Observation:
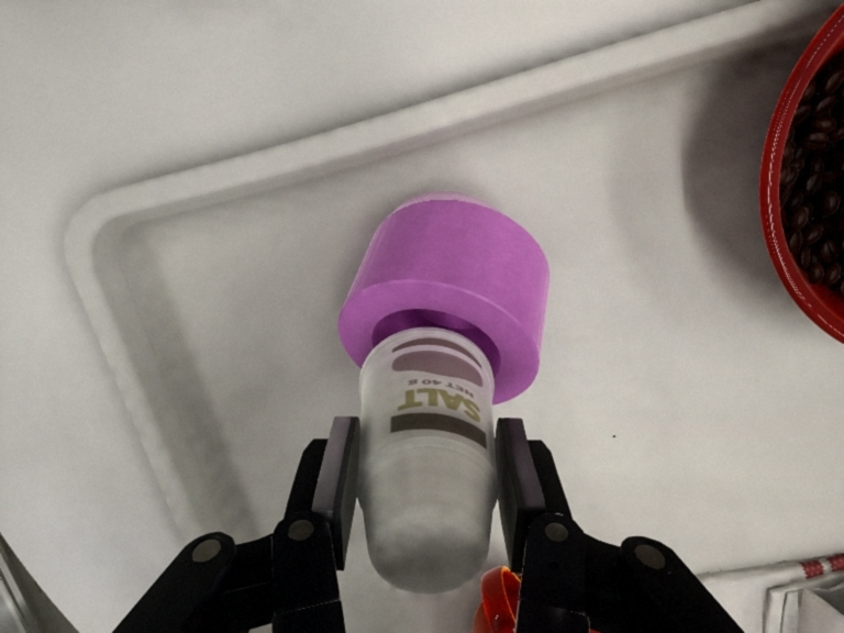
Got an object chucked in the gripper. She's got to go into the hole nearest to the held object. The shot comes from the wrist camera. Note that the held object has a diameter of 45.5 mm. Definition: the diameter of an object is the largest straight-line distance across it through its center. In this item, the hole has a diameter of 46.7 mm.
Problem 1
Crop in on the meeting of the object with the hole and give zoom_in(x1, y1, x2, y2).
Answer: zoom_in(210, 190, 610, 590)
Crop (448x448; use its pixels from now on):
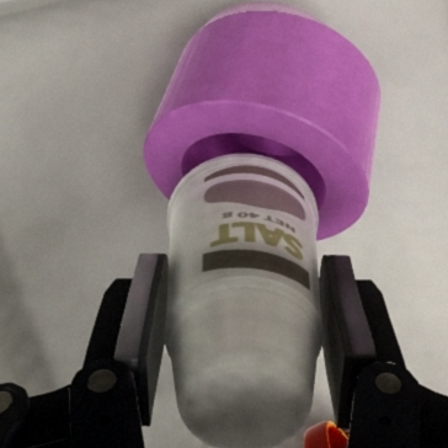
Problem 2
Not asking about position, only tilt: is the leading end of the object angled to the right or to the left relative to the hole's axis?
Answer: Left
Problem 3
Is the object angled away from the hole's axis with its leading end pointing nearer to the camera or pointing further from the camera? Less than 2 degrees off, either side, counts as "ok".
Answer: Further
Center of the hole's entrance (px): [252, 182]
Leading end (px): [242, 218]
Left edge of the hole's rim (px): [181, 162]
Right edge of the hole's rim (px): [323, 202]
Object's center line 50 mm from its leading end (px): [243, 340]
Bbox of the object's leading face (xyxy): [167, 152, 317, 277]
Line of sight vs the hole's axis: 55 degrees
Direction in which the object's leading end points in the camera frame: [0.00, -0.46, 0.89]
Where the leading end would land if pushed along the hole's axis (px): [252, 184]
